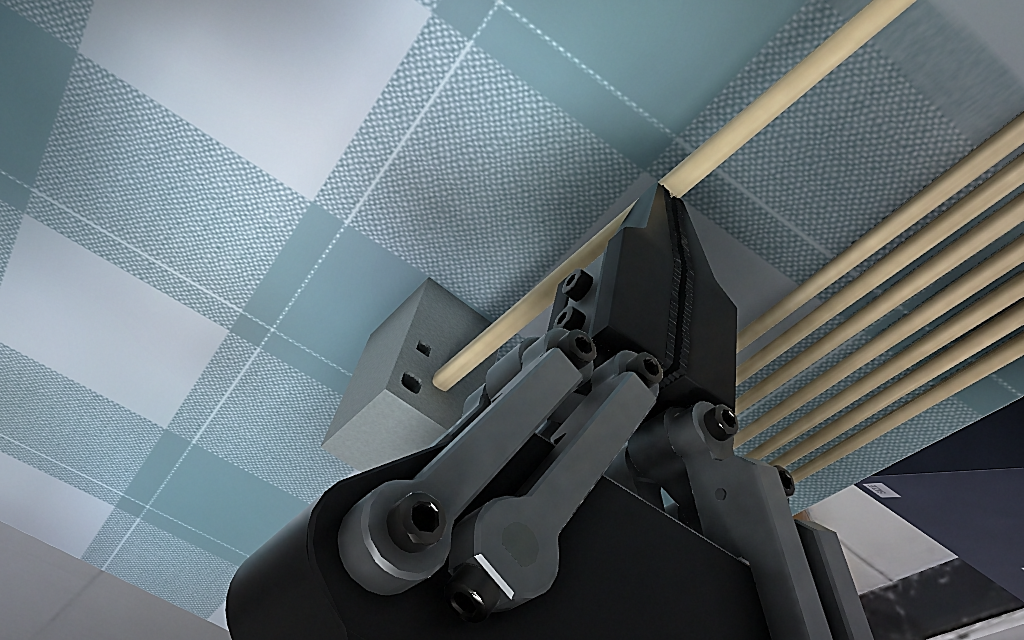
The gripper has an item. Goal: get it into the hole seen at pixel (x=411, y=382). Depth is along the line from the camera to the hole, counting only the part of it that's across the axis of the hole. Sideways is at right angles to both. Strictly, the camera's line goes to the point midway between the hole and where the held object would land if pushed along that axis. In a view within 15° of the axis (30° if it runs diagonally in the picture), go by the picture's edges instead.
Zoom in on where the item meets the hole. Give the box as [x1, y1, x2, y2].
[380, 290, 530, 440]
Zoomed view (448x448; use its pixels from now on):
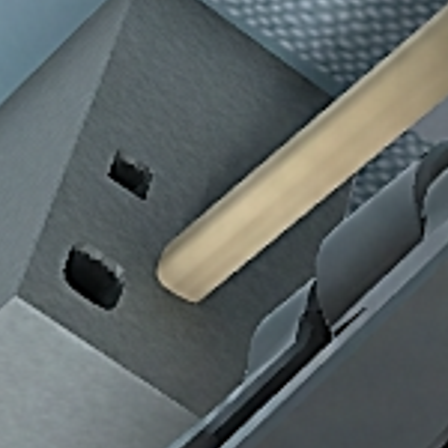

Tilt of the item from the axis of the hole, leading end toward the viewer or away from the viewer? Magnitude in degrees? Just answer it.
Away, 7°

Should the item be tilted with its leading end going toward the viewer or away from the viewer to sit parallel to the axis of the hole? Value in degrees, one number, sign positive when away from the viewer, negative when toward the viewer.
-7

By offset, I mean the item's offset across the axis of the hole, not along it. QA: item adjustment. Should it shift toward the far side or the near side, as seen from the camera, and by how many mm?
Near side, 8 mm

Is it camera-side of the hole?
No.
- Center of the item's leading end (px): (181, 274)
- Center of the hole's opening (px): (94, 275)
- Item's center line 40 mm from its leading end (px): (412, 80)
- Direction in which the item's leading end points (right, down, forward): [-0.57, 0.48, 0.66]
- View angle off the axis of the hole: 47°
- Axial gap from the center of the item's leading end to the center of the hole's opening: 1 mm
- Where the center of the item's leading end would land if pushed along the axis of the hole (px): (173, 281)
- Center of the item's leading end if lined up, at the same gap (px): (102, 268)
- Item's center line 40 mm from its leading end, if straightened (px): (435, 59)
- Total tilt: 7°
